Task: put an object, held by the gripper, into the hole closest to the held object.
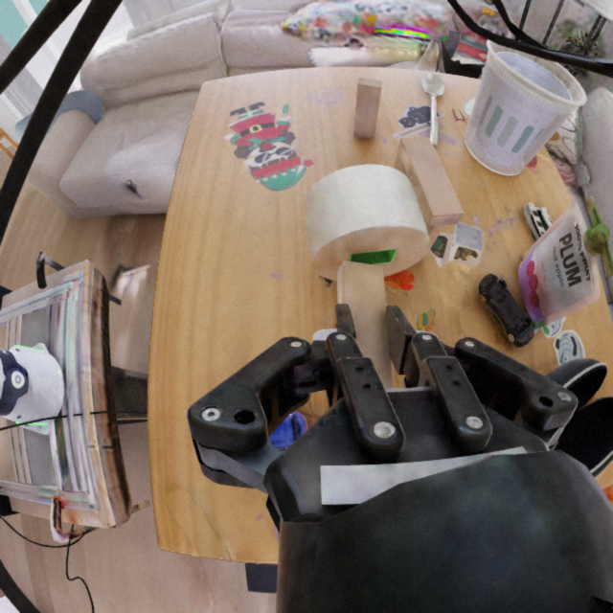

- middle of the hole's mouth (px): (372, 258)
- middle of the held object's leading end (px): (359, 269)
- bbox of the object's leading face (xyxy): [336, 260, 382, 277]
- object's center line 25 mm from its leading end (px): (361, 306)
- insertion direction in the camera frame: [-0.12, -0.95, 0.30]
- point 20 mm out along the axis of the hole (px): (378, 286)
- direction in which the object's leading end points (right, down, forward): [0.02, -0.90, 0.43]
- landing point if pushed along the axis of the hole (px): (355, 251)
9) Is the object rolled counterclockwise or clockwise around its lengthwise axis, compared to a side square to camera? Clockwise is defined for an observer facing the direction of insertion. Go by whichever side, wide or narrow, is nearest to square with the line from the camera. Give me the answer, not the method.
clockwise
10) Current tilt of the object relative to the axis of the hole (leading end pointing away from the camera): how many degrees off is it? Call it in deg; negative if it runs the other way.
10
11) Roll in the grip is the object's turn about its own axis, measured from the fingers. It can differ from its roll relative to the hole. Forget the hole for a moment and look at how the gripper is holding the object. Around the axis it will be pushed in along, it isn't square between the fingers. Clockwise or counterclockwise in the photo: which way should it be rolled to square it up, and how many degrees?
counterclockwise, 10 degrees
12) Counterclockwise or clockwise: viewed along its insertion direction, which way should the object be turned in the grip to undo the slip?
It should be turned counterclockwise in the grip.
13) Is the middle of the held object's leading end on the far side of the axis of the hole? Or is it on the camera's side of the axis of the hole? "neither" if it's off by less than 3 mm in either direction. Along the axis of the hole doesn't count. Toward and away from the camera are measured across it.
camera's side
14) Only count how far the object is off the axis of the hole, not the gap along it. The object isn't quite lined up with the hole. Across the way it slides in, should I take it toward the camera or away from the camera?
away
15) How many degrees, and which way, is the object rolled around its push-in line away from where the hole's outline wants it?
14° clockwise.
